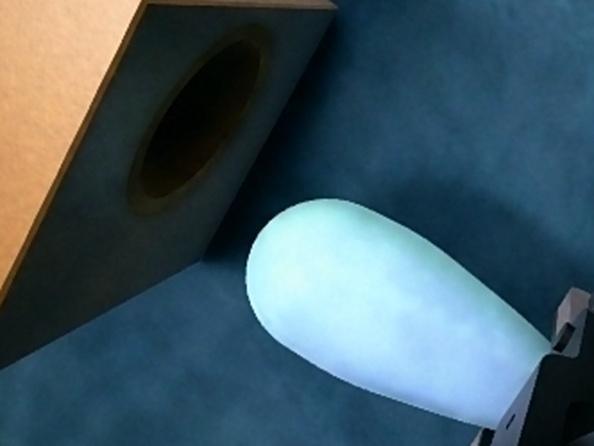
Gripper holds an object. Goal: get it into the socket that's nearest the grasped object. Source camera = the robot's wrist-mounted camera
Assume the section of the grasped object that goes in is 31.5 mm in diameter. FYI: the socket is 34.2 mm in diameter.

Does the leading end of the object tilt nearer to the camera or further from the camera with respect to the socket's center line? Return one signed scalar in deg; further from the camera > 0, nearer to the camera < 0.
-7
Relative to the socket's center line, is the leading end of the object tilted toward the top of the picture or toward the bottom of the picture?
Down
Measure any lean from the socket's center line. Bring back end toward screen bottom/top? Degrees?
Toward screen bottom, 4°
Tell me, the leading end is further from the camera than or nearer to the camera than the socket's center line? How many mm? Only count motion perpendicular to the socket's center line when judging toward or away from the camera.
10 mm further
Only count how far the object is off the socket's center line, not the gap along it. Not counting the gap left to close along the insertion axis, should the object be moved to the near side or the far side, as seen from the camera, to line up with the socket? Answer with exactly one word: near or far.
near
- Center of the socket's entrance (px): [203, 120]
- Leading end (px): [257, 238]
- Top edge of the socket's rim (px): [257, 44]
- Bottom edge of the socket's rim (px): [148, 198]
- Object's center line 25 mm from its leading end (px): [372, 301]
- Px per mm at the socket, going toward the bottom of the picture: 5.5
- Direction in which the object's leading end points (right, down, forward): [-0.86, -0.49, -0.12]
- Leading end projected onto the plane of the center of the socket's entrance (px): [178, 186]
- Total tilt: 8°
